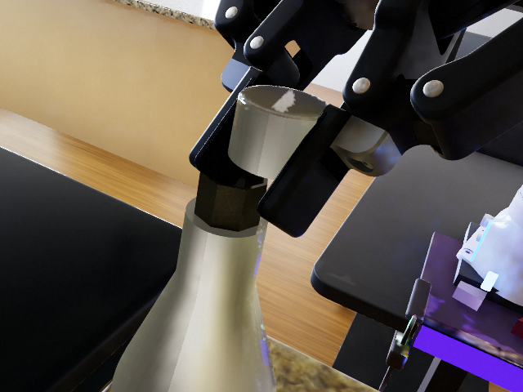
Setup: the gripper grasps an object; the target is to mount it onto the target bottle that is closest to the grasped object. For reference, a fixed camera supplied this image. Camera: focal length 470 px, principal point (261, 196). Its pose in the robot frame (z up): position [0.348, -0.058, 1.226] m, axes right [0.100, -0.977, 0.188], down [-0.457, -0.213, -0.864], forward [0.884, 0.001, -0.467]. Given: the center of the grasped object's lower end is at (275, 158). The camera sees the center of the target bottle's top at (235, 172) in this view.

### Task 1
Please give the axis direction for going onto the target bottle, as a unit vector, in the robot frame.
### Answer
[0.00, 0.00, -1.00]
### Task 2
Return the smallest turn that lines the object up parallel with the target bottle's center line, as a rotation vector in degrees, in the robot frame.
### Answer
[0, 1, 0]
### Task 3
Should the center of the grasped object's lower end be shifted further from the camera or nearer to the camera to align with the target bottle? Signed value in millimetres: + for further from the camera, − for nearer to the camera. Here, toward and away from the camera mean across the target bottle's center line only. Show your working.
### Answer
Leading end at (275, 158), target bottle at (235, 172)
Gap along the axis ≈ 12.0 mm
Pushed straight on, it lands at (267, 190)
Its miss has a component of 11.7 px nearer to the camera
Scale that way ≈ 1.29 px/mm
Offset = 11.7 / 1.29 = 9.1 mm
So: 9.1
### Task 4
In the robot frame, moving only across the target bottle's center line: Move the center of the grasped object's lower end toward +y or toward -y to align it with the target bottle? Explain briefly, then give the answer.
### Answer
Move to the right ≈ -12.3 mm, along [0.03, -1.00, 0.00]
Move further from the camera ≈ 9.0 mm, along [1.00, 0.03, 0.00]
y: -12.3 × -1.0 + 9.0 × 0.03 = 12.6 mm
So: +y
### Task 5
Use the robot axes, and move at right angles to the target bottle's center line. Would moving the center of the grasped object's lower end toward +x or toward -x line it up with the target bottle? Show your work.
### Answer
Move to the right ≈ -12.3 mm, along [0.03, -1.00, 0.00]
Move further from the camera ≈ 9.0 mm, along [1.00, 0.03, 0.00]
x: -12.3 × 0.03 + 9.0 × 1.0 = 8.6 mm
So: +x
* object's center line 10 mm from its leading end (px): (281, 130)
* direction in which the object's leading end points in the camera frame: [-0.18, 0.86, 0.48]
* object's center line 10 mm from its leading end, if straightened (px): (281, 130)
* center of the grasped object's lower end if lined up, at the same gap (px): (240, 141)
